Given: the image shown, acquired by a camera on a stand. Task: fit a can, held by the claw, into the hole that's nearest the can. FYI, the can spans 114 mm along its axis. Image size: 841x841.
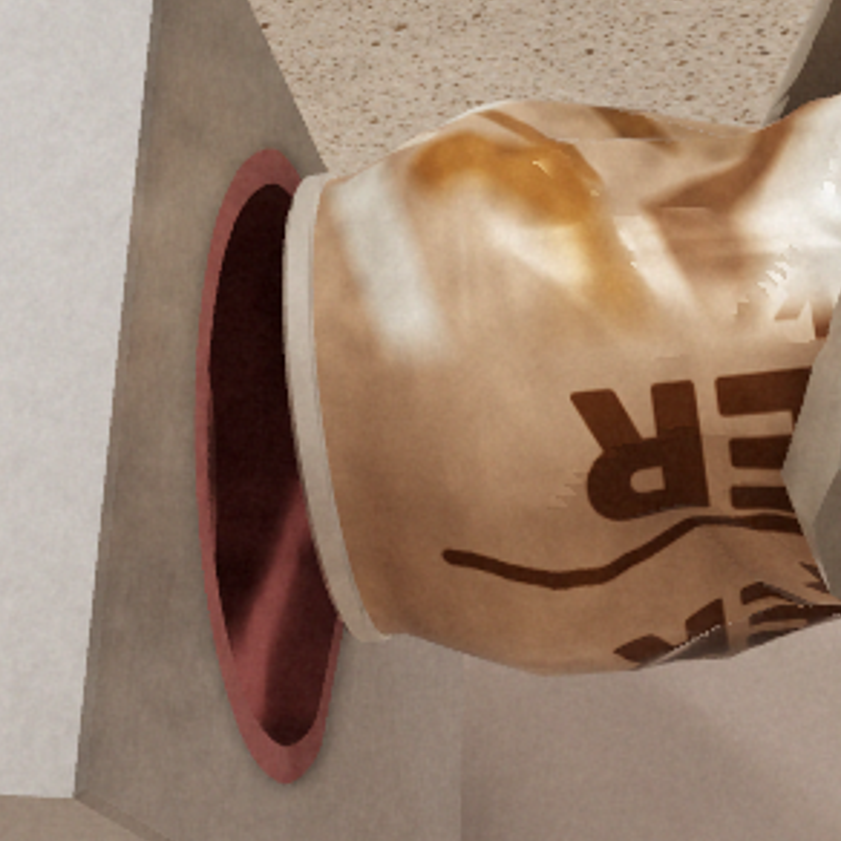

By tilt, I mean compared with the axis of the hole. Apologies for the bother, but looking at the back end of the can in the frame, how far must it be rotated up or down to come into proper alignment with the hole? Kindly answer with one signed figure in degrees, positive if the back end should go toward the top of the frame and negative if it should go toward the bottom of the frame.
-4.3°

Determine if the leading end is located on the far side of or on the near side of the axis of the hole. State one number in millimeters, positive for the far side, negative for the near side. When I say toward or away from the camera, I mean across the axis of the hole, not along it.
5.0

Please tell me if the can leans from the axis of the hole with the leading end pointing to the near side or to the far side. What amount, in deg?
2.0° to the near side

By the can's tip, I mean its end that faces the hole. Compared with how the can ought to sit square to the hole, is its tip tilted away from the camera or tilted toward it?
Toward it

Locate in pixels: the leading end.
(337, 407)

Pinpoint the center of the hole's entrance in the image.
(287, 461)

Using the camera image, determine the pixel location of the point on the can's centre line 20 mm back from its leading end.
(511, 388)

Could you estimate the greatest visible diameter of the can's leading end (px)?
468

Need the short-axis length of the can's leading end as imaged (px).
87

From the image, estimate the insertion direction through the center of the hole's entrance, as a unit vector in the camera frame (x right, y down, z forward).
[-0.92, 0.05, 0.39]

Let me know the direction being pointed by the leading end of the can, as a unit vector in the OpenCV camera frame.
[-0.93, 0.12, 0.36]

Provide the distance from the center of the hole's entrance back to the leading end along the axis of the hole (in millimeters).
5.0

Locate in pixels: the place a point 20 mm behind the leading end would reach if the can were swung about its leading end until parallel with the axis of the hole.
(512, 401)

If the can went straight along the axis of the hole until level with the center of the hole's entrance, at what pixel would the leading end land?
(295, 409)

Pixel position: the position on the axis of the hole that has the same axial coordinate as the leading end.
(329, 460)

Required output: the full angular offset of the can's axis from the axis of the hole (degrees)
4.7
